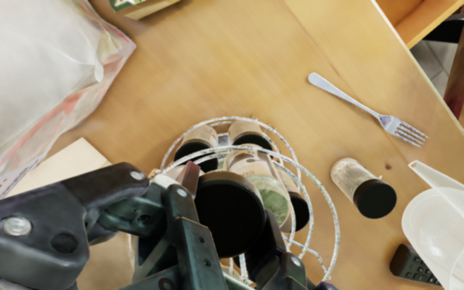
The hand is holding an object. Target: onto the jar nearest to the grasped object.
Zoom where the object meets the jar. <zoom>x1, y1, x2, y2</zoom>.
<zoom>90, 50, 330, 290</zoom>
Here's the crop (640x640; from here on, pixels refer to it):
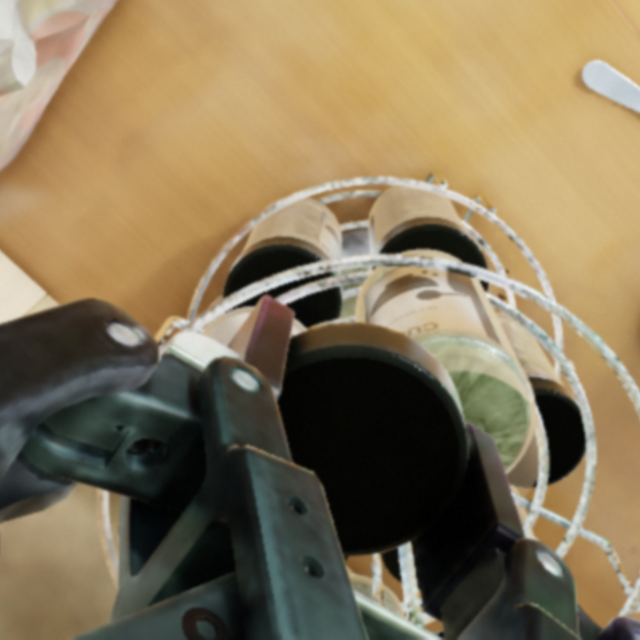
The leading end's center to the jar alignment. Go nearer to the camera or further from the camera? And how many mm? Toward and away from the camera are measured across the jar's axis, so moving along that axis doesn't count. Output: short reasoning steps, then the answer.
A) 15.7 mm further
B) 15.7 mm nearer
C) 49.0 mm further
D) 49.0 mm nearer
Leading end at [351, 425], jar at [449, 426]
Gap along the axis ≈ 22.3 mm
Pushed straight on, it lands at [350, 377]
Its miss has a component of 61.1 px nearer to the camera
Scale that way ≈ 3.88 px/mm
Offset = 61.1 / 3.88 = 15.7 mm
So: A
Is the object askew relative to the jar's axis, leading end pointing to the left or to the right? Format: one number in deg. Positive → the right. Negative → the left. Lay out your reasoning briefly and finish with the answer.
Leading end at [351, 425]
10 mm back along its center line: [350, 451]
If it were straight, that would be at [351, 451]
The difference has a component of 1.0 px to the left
At about 5.23 px/mm, that's 1.0 / 5.23 = 0.2 mm
Its back end leans asin(0.2 / 10) = 1° that way, so its leading end points to the right
So: 1
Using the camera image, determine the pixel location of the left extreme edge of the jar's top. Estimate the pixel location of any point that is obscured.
[371, 436]
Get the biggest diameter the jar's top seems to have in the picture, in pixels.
157
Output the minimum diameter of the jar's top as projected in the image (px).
139
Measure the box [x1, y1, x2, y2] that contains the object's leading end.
[240, 321, 462, 520]
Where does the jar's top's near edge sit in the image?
[441, 354]
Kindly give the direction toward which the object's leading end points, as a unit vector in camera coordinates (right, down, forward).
[-0.02, -0.29, 0.96]
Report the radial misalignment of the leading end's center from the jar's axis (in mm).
26.4
